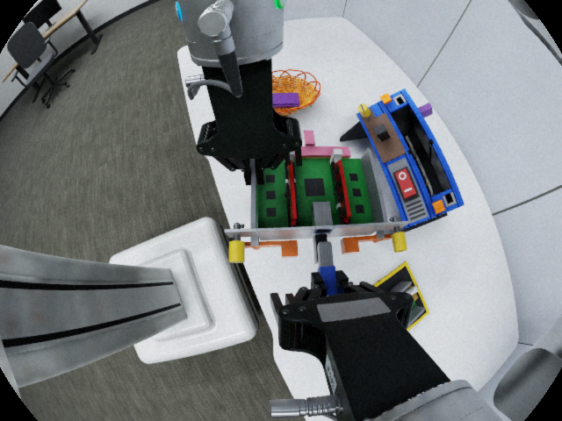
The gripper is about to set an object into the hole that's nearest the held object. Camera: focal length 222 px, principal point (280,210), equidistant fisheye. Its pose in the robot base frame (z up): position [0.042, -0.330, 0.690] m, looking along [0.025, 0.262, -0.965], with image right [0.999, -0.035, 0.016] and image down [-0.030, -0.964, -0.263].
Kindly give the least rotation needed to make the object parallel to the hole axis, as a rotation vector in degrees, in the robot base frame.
[1, 0, 0]
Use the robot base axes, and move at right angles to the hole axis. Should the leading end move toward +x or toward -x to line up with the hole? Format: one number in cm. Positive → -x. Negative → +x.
-0.1
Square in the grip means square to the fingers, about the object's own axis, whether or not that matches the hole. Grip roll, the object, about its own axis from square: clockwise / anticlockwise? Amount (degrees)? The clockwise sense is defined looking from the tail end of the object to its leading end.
Hard to tell from this view: somewhere between 18.0 degrees clockwise and 19.0 degrees anticlockwise. A closer look or another angle would help.
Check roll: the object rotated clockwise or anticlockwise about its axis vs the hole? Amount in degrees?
Can't tell exactly from this view: somewhere between 7.0 degrees clockwise and 29.0 degrees anticlockwise. A closer look or another angle would help.
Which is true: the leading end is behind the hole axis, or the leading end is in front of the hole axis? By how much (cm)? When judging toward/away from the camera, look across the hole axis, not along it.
Hard to tell from this view: somewhere between 1.5 cm in front and 0.2 cm behind. I'd look again from closer, or from another side.
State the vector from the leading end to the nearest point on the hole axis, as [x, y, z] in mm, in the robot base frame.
[1.0, -0.3, -3.9]
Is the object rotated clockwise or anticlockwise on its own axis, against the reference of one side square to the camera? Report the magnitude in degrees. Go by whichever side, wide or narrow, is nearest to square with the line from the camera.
Unclear from this view: probably between 39.0 degrees clockwise and 2.0 degrees clockwise. A closer look or another angle would help.
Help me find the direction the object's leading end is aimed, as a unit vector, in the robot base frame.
[0.00, 0.99, -0.11]
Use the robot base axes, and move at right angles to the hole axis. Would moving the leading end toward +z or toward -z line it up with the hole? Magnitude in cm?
Unclear from this view: probably between 1.1 cm -z and 0.2 cm +z. I'd look again from closer, or from another side.
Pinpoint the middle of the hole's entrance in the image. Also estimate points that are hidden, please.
(323,231)
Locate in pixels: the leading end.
(324,242)
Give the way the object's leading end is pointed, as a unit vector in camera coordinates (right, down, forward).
[-0.04, -0.93, 0.37]
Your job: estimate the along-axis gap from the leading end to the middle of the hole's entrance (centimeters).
1.2 cm
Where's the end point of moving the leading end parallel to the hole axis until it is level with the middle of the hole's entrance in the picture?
(322,230)
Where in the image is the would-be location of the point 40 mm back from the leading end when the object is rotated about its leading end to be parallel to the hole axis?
(327,285)
